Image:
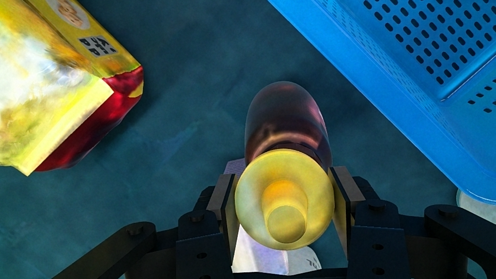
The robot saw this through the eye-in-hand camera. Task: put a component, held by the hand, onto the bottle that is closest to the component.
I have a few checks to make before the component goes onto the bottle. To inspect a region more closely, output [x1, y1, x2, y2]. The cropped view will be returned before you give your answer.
[100, 29, 350, 279]
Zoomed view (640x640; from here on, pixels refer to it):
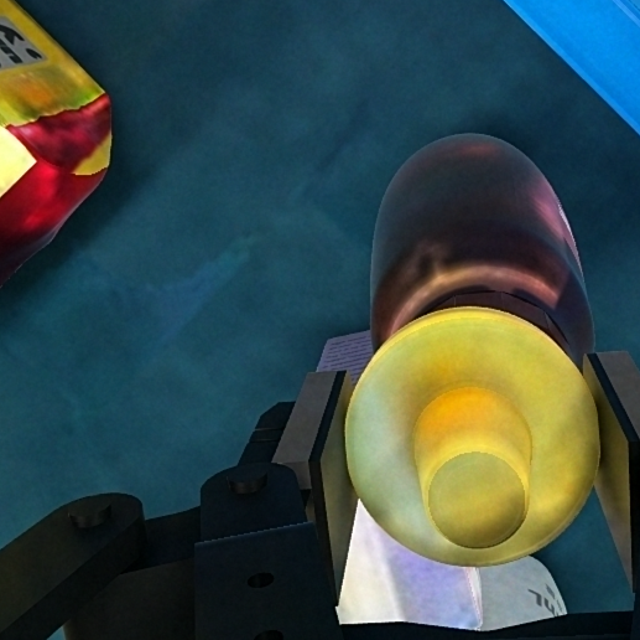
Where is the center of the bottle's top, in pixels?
[487, 396]
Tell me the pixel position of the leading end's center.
[469, 423]
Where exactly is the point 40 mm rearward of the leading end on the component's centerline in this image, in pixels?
[475, 489]
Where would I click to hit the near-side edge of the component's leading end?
[461, 306]
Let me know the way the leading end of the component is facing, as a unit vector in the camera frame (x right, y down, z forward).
[0.08, -0.06, 1.00]
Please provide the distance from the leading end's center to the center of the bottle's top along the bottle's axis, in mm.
15 mm
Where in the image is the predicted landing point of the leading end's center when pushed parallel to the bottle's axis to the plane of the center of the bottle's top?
[468, 387]
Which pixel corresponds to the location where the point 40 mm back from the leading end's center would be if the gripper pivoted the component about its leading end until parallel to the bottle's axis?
[475, 560]
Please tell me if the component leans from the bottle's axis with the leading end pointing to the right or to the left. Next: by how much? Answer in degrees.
left, 1°
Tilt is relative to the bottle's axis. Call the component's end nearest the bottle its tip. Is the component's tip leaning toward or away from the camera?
It's leaning away from the camera.
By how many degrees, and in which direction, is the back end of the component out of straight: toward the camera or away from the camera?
14°, toward the camera
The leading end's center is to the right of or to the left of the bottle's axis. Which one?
left
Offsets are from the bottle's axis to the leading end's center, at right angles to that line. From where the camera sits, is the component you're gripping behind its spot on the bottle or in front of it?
In front
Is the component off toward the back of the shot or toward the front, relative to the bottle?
Toward the front
